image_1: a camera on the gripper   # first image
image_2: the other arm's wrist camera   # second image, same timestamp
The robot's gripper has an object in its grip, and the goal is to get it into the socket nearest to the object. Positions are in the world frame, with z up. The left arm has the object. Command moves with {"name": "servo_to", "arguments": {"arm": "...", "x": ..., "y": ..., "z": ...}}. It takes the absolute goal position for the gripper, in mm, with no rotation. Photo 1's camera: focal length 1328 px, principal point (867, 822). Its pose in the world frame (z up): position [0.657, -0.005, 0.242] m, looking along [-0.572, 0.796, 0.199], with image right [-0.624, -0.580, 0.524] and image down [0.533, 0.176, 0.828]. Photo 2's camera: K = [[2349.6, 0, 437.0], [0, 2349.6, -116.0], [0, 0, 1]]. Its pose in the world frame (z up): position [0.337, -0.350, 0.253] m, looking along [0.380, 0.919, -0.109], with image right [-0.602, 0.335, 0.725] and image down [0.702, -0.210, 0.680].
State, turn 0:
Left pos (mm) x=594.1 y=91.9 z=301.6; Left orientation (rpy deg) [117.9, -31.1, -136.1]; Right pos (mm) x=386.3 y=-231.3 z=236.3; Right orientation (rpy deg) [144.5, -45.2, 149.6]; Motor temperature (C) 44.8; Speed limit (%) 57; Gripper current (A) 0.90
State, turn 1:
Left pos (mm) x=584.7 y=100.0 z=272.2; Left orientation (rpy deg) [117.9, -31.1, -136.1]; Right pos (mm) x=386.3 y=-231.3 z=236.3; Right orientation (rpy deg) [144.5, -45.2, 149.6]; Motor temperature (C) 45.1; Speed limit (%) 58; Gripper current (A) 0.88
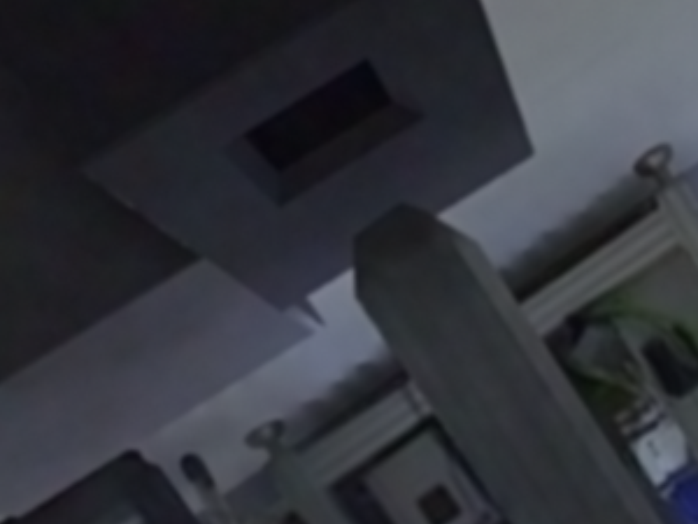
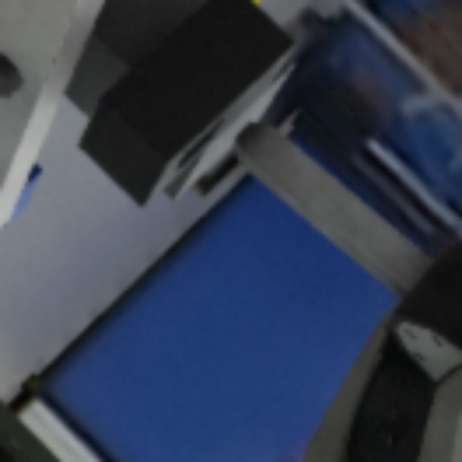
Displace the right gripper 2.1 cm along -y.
{"name": "servo_to", "arguments": {"arm": "right", "x": 386.3, "y": -252.3, "z": 236.3}}
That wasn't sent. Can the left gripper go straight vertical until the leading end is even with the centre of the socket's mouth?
{"name": "servo_to", "arguments": {"arm": "left", "x": 584.7, "y": 100.0, "z": 268.1}}
